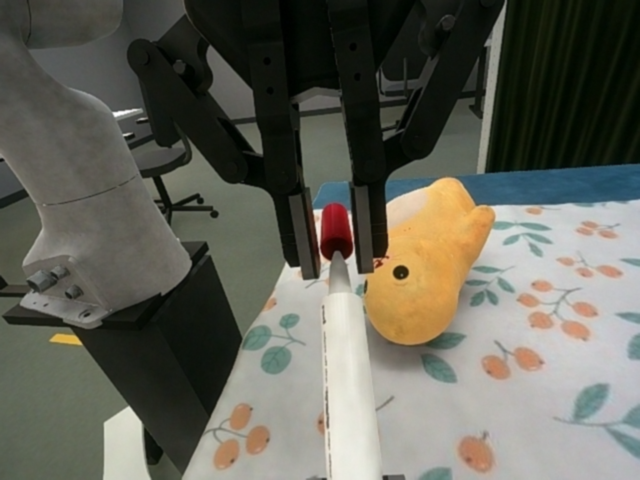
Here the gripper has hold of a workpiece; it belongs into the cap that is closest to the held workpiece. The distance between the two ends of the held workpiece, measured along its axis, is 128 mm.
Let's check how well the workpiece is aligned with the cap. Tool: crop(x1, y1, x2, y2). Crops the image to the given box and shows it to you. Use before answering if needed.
crop(290, 230, 390, 330)
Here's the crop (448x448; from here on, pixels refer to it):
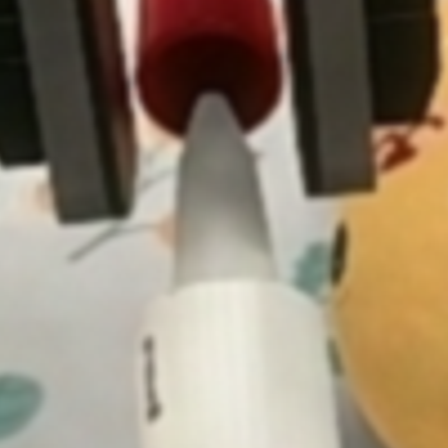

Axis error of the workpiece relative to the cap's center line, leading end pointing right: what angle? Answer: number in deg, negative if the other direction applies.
-1

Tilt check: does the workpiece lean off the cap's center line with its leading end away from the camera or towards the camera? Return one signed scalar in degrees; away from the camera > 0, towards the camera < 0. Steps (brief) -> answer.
Leading end at (211, 100)
30 mm back along its center line: (231, 361)
If it were straight, that would be at (223, 289)
The difference has a component of 87.9 px away from the camera
At about 8.26 px/mm, that's 87.9 / 8.26 = 10.6 mm
Its rear end leans asin(10.6 / 30) = 21° that way, so its leading end points towards the camera
Answer: -21

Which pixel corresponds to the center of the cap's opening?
(210, 88)

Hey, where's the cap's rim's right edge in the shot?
(274, 84)

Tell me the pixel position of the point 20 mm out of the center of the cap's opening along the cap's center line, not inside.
(217, 202)

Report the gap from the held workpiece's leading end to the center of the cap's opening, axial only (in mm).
3.0 mm

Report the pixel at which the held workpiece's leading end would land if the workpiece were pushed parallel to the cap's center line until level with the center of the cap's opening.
(210, 84)
